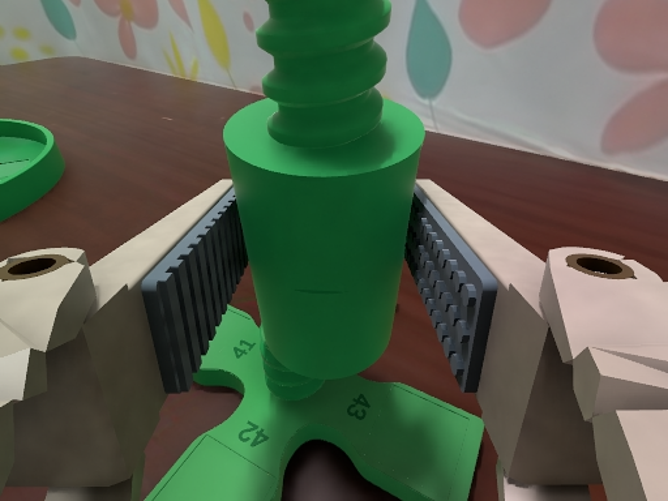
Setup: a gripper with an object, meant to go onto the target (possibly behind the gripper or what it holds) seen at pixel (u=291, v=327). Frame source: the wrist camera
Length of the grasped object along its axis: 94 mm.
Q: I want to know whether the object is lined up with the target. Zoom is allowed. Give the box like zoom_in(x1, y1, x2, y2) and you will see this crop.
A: zoom_in(170, 120, 500, 450)
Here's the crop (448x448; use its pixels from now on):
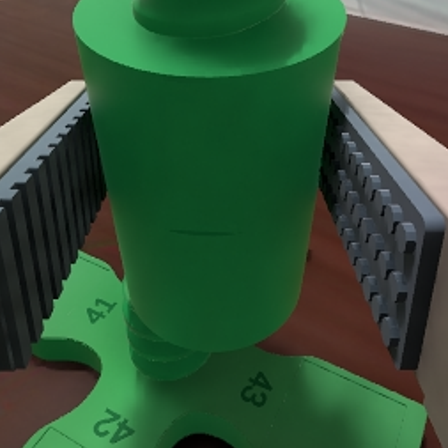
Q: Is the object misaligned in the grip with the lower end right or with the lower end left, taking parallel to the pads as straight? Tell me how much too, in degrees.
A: 0 degrees
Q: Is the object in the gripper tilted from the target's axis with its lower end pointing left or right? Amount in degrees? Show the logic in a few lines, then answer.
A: Lower end at [214, 272]
50 mm back along its center line: [211, 98]
If it were straight, that would be at [213, 87]
The difference has a component of 3.7 px left
At about 5.5 px/mm, that's 3.7 / 5.5 = 0.7 mm
Its top leans asin(0.7 / 50) = 1° that way, so its lower end points right
Answer: 1 degree right
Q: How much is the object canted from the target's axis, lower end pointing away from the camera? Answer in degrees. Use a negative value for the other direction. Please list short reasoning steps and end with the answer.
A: If it were straight, the object would be seen about 42° from end-on
It's seen about 38° from end-on
Its top leans 42 - 38 = 4° towards the camera, so its lower end points away from the camera
Answer: 4
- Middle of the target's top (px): [166, 281]
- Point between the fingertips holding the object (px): [212, 132]
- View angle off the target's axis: 42 degrees
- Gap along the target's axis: 2.9 mm
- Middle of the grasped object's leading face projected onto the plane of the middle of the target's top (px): [214, 280]
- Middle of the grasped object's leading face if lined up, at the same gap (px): [165, 273]
